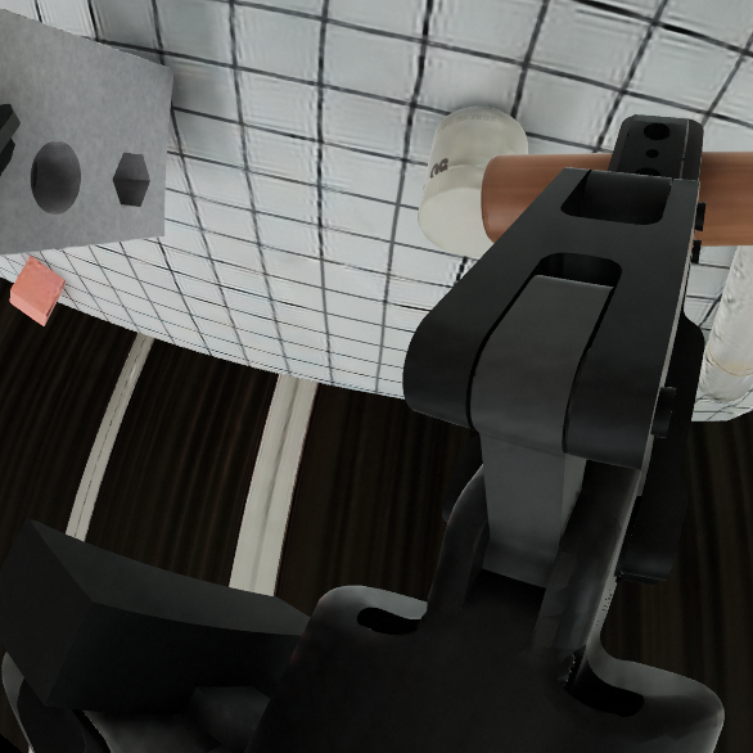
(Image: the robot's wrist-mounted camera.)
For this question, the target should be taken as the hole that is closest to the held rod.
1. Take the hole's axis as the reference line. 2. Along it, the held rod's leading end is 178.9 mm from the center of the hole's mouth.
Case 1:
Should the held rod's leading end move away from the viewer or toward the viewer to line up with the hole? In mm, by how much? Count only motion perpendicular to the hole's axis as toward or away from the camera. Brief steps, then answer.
Leading end at (492, 199), hole at (56, 177)
Gap along the axis ≈ 178.9 mm
Pushed straight in, it lands at (52, 172)
Its miss has a component of 4.3 px toward the viewer
Scale that way ≈ 1.68 px/mm
Offset = 4.3 / 1.68 = 2.6 mm
Final answer: away, 2.6 mm
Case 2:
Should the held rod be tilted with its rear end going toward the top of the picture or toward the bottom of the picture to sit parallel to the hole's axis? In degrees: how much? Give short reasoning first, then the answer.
Leading end at (492, 199)
50 mm back along its center line: (667, 199)
If it were straight, that would be at (661, 203)
The difference has a component of 4.0 px toward the top of the picture
At about 3.5 px/mm, that's 4.0 / 3.5 = 1.1 mm
Its rear end leans asin(1.1 / 50) = 1° that way, so its leading end points toward the bottom of the picture
Final answer: down, 1°
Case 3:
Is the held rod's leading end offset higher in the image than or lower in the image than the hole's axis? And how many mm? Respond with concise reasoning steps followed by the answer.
Leading end at (492, 199), hole at (56, 177)
Gap along the axis ≈ 178.9 mm
Pushed straight in, it lands at (52, 172)
Its miss has a component of 5.3 px toward the top of the picture
Scale that way ≈ 2.48 px/mm
Offset = 5.3 / 2.48 = 2.1 mm
Final answer: higher, 2.1 mm
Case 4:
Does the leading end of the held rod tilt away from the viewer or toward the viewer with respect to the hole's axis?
away
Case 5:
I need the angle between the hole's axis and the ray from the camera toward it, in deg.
40°
